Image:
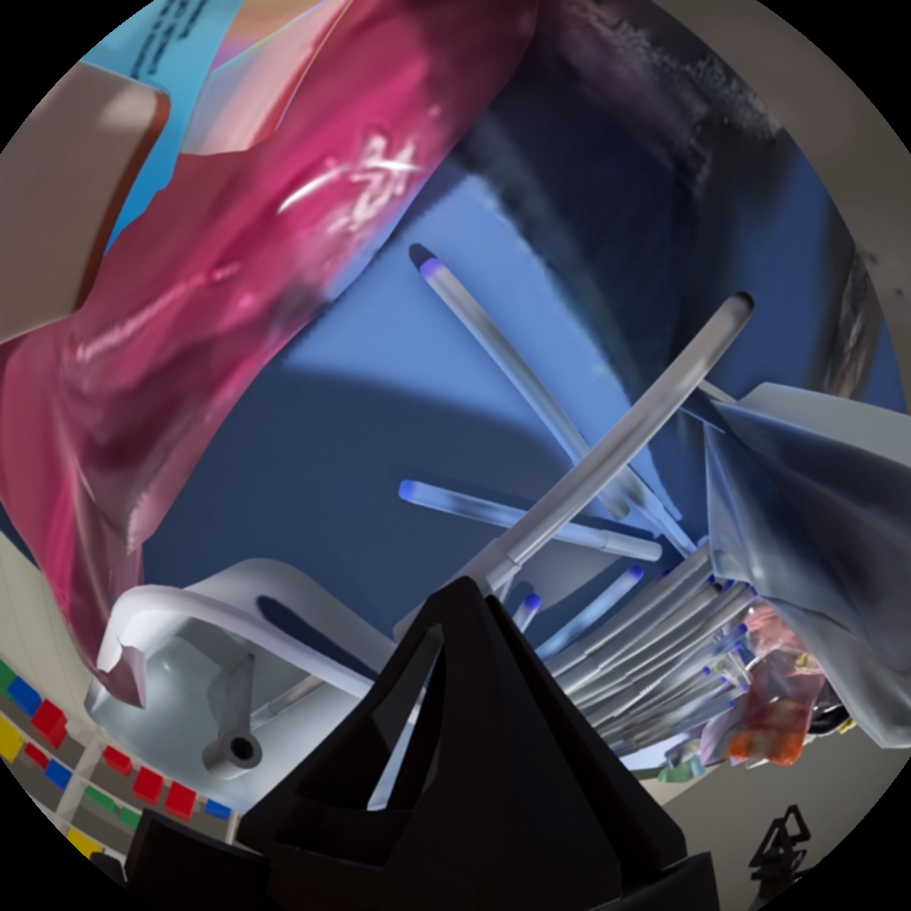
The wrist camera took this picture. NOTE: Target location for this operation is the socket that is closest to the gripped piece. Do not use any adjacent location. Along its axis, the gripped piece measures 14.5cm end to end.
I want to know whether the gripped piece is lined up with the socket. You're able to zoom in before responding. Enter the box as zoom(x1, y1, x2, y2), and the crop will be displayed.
zoom(100, 480, 510, 890)
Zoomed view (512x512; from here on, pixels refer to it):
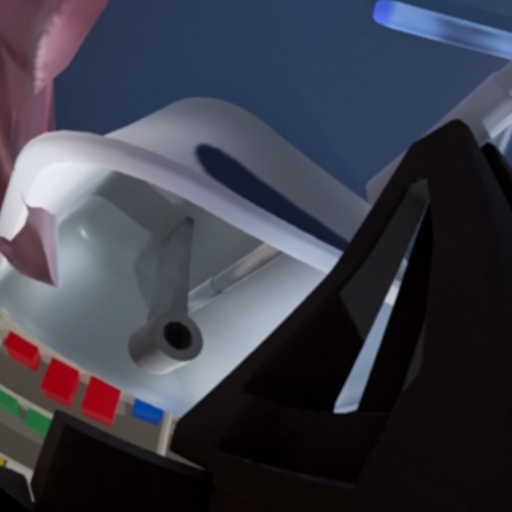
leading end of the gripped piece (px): [378, 200]
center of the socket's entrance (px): [178, 335]
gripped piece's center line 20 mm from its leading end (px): [436, 153]
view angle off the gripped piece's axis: 57.0°
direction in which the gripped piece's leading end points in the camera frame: [-0.70, 0.70, 0.14]
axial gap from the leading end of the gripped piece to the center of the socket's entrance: 129.1 mm
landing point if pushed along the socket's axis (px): [169, 340]
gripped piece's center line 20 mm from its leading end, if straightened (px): [437, 154]
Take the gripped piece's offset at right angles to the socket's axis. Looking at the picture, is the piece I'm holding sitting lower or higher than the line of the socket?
lower
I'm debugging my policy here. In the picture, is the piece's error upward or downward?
Downward
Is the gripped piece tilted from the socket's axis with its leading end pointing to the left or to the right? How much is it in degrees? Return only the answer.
right, 0.3°
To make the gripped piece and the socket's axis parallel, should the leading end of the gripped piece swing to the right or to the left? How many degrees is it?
left, 0.3°
